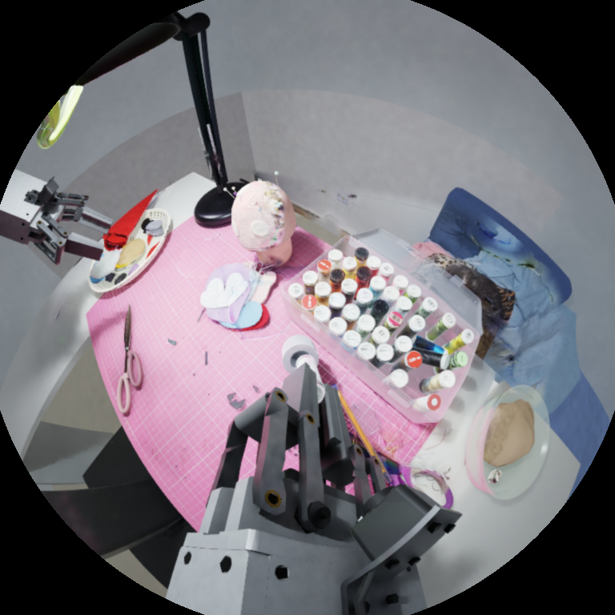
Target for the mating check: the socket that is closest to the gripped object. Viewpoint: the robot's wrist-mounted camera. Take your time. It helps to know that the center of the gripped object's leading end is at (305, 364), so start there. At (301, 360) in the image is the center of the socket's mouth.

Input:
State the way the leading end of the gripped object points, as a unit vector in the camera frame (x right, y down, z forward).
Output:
[-0.11, -0.14, 0.98]

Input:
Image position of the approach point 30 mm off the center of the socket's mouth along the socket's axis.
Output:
(304, 375)

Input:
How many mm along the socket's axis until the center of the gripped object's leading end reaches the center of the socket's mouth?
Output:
8.3 mm

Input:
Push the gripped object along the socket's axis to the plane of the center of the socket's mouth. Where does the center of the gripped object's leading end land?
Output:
(304, 360)
